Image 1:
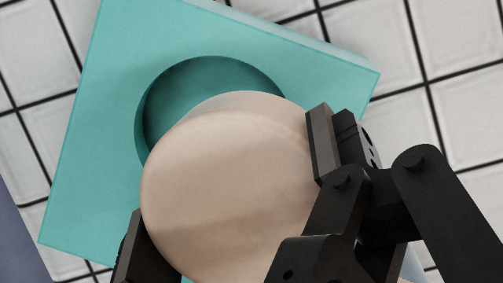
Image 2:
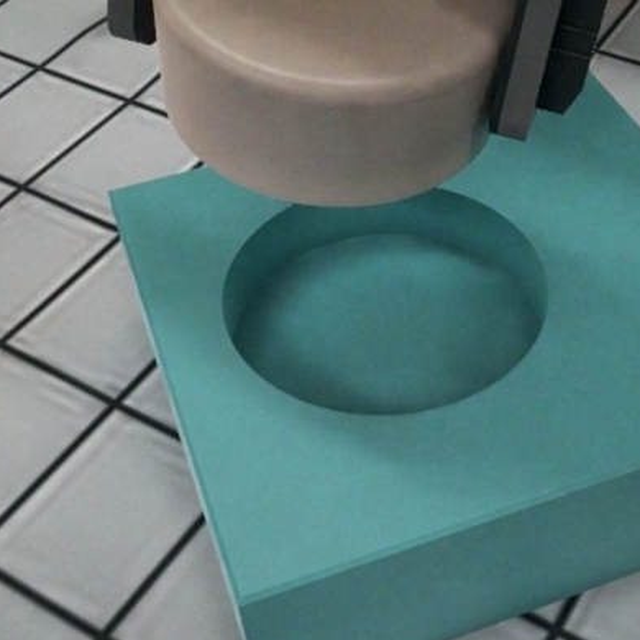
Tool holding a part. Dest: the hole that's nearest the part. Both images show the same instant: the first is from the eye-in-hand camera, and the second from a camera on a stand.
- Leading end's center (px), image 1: (251, 178)
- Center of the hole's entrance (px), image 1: (214, 136)
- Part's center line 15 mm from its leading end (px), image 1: (242, 196)
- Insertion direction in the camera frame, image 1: [0.05, -0.30, 0.95]
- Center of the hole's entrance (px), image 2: (384, 287)
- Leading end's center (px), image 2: (332, 86)
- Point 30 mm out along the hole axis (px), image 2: (379, 173)
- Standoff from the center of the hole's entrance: 39.2 mm
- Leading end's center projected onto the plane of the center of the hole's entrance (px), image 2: (344, 238)
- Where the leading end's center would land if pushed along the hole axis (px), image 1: (255, 144)

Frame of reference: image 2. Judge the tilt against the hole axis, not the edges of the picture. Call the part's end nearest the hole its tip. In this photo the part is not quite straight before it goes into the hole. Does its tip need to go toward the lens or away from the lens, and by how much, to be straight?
Toward the lens, 6°

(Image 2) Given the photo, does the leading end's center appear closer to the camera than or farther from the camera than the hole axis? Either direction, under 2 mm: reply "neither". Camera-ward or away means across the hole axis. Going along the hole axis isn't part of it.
Farther

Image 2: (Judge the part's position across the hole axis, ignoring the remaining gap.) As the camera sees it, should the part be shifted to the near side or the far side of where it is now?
the near side

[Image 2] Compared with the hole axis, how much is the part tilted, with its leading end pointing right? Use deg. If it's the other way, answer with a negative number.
-6

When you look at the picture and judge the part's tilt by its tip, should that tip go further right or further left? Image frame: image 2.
The tip should go further right.
